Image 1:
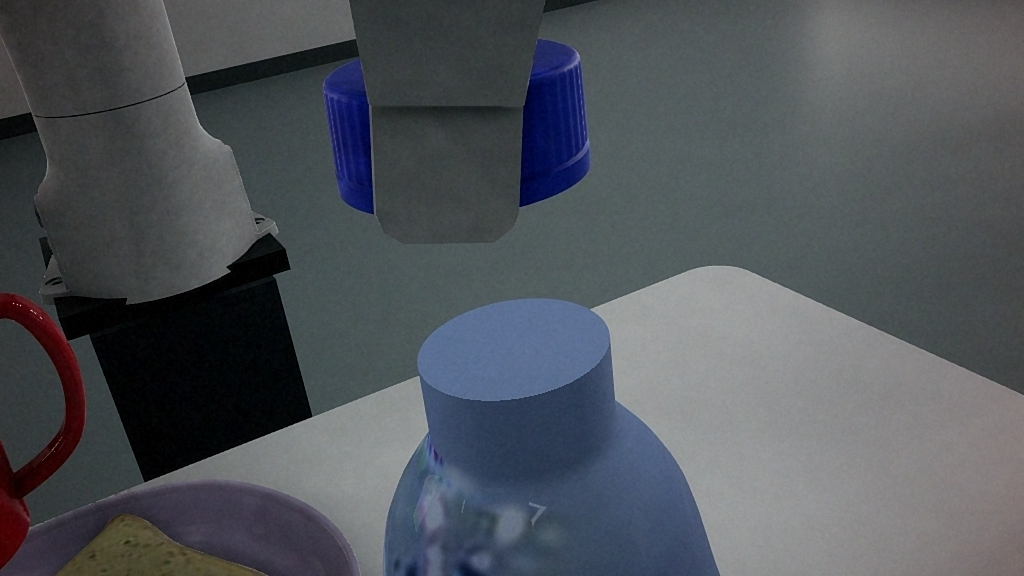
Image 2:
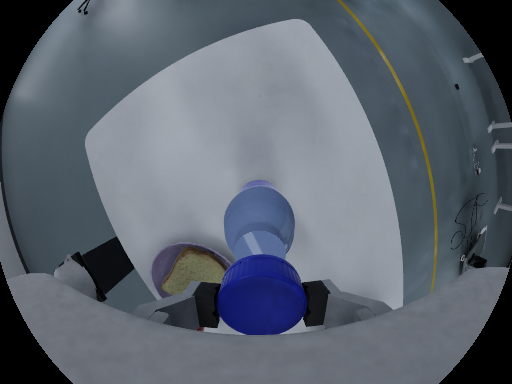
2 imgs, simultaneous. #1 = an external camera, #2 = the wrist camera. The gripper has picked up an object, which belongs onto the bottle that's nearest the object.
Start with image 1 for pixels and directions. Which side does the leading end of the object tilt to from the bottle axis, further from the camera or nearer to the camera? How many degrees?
1 degree nearer

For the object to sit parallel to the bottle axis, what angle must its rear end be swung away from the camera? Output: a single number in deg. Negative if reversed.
-1

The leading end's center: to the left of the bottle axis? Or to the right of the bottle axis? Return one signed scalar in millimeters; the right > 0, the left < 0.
-3.8

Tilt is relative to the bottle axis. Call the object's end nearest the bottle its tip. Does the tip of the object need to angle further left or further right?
Further right

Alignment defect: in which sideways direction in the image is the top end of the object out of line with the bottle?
Right
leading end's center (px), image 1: (464, 173)
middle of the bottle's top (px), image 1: (513, 344)
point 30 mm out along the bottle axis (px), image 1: (490, 184)
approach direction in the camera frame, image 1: [0.13, 0.89, 0.44]
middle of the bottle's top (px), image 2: (260, 254)
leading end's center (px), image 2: (261, 288)
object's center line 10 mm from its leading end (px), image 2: (261, 300)
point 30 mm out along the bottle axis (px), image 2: (261, 279)
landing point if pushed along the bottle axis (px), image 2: (260, 259)
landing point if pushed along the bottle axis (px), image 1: (492, 347)
